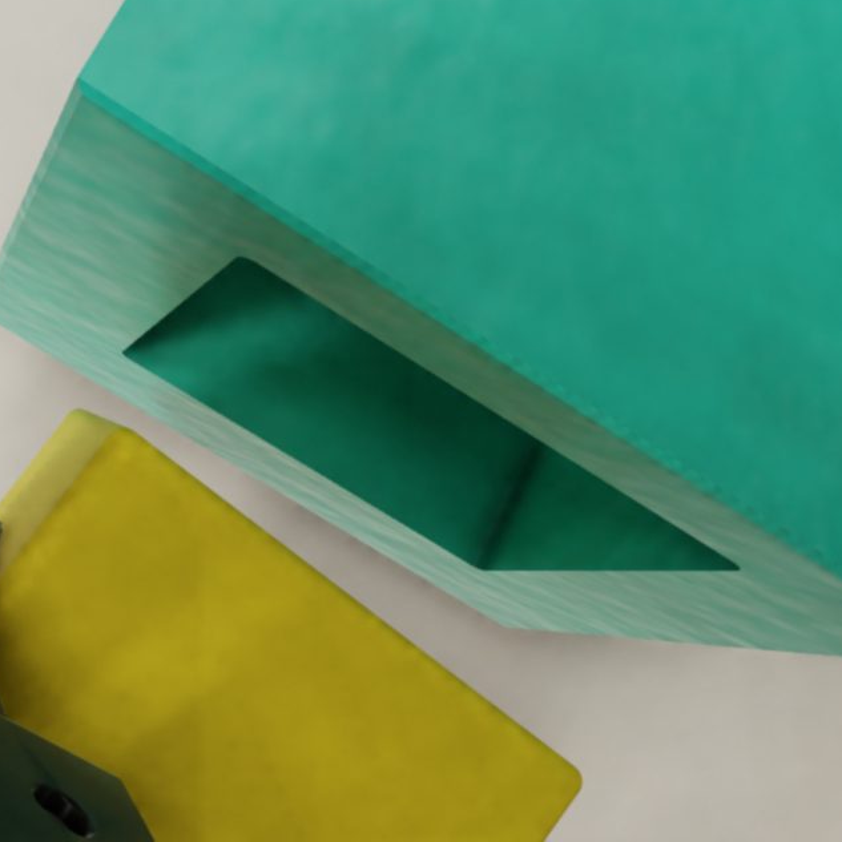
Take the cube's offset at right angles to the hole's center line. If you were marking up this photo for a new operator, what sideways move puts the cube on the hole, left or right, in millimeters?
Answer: Right, 2.6 mm

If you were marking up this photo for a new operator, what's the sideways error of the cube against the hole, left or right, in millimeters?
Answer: Left, 2.6 mm

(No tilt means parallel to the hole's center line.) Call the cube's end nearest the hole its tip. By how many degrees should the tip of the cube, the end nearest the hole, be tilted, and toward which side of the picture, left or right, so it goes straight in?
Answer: 9° to the left

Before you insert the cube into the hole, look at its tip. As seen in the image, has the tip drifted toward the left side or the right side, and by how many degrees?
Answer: The right side, 9 degrees

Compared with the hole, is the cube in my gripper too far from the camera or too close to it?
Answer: It's too far from the camera.

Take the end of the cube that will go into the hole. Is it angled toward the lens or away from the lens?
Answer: Toward the lens
